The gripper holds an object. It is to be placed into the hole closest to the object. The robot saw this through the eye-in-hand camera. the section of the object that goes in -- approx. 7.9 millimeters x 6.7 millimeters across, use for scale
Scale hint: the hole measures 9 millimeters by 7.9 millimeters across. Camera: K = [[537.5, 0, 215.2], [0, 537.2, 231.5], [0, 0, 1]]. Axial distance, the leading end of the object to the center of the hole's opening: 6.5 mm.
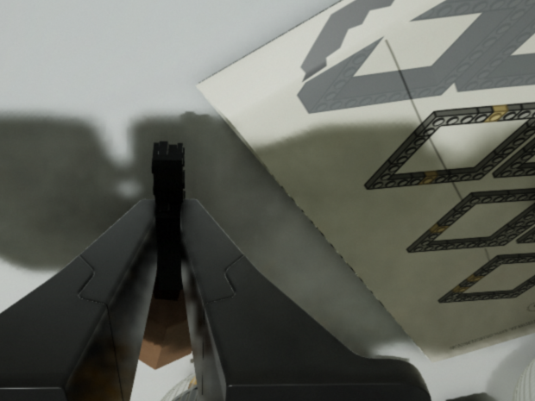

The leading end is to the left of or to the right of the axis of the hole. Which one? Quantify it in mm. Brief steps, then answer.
Leading end at (171, 281), hole at (168, 288)
Gap along the axis ≈ 6.5 mm
Pushed straight in, it lands at (168, 293)
Its miss has a component of 1.3 px right
Scale that way ≈ 3.4 px/mm
Offset = 1.3 / 3.4 = 0.4 mm
Answer: 0.4 mm right
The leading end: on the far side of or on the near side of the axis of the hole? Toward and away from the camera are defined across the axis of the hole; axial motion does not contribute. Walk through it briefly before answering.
Leading end at (171, 281), hole at (168, 288)
Gap along the axis ≈ 6.5 mm
Pushed straight in, it lands at (168, 293)
Its miss has a component of 4.7 px to the near side
Scale that way ≈ 2.82 px/mm
Offset = 4.7 / 2.82 = 1.7 mm
Answer: near side
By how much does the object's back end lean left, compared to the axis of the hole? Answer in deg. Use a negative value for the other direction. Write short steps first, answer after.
Leading end at (171, 281)
30 mm back along its center line: (168, 202)
If it were straight, that would be at (190, 211)
The difference has a component of 23.3 px left
At about 4.11 px/mm, that's 23.3 / 4.11 = 5.7 mm
Its back end leans asin(5.7 / 30) = 11° that way, so its leading end points right
Answer: 11
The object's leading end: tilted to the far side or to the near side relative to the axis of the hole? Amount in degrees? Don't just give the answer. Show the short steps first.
Leading end at (171, 281)
30 mm back along its center line: (168, 202)
If it were straight, that would be at (190, 211)
The difference has a component of 4.1 px to the far side
At about 2.97 px/mm, that's 4.1 / 2.97 = 1.4 mm
Its back end leans asin(1.4 / 30) = 3° that way, so its leading end points to the near side
Answer: 3 degrees to the near side
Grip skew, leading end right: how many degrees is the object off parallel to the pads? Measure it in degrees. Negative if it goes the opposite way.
0
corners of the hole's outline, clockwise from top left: (153, 276), (183, 279), (183, 301), (152, 298)
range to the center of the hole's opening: 16.0 cm
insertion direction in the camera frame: [-0.21, 0.64, 0.74]
